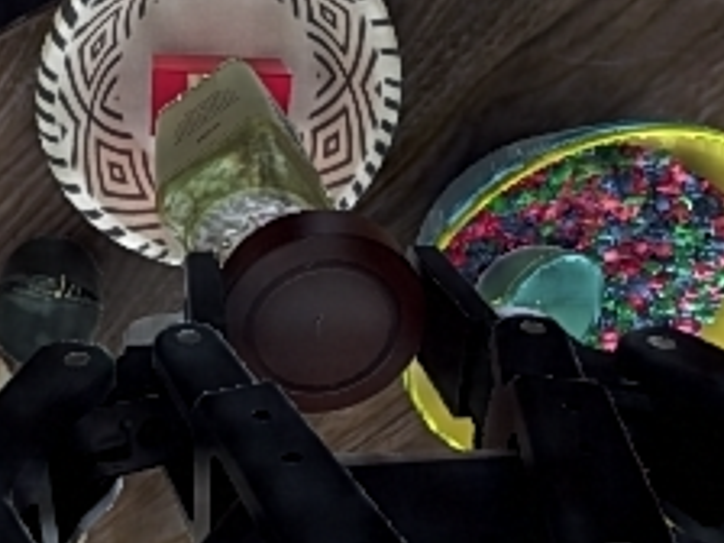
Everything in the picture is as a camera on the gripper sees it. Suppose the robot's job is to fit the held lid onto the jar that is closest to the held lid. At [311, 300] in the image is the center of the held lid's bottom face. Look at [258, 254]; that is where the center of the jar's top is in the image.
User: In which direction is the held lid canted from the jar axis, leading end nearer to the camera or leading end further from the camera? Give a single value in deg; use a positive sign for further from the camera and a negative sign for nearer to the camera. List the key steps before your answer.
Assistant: Leading end at [311, 300]
10 mm back along its center line: [320, 324]
If it were straight, that would be at [320, 324]
The difference has a component of 0.2 px nearer to the camera
At about 3.86 px/mm, that's 0.2 / 3.86 = 0.1 mm
Its rear end leans asin(0.1 / 10) = 1° that way, so its leading end points further from the camera
So: 1

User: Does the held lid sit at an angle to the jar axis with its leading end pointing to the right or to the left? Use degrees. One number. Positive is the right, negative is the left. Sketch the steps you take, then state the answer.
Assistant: Leading end at [311, 300]
10 mm back along its center line: [320, 324]
If it were straight, that would be at [320, 324]
The difference has a component of 0.1 px to the left
At about 4.76 px/mm, that's 0.1 / 4.76 = 0.0 mm
Its rear end leans asin(0.0 / 10) = 0° that way
So: 0
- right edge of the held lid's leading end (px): [411, 271]
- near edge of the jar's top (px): [238, 190]
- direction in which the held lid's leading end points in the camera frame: [-0.03, -0.47, 0.88]
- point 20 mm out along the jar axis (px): [268, 293]
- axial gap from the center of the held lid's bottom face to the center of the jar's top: 31.3 mm
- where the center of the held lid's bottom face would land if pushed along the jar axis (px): [289, 236]
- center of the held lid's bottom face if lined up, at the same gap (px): [275, 319]
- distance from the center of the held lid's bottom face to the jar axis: 9.4 mm
